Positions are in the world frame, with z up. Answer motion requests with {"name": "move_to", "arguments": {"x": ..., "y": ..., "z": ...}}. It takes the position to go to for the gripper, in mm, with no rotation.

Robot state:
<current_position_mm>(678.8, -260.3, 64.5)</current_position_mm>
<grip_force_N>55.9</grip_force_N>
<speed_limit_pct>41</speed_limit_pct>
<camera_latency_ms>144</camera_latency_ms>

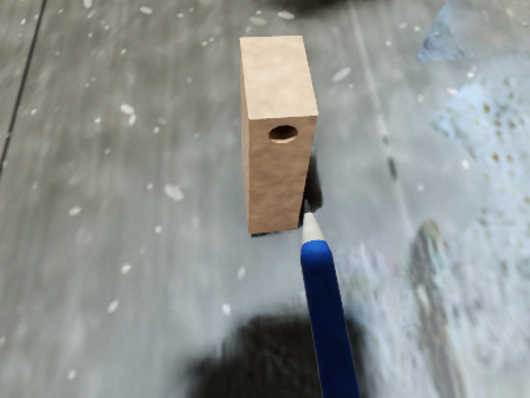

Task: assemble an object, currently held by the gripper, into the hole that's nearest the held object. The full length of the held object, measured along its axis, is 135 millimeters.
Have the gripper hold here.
{"name": "move_to", "arguments": {"x": 678.8, "y": -260.3, "z": 64.5}}
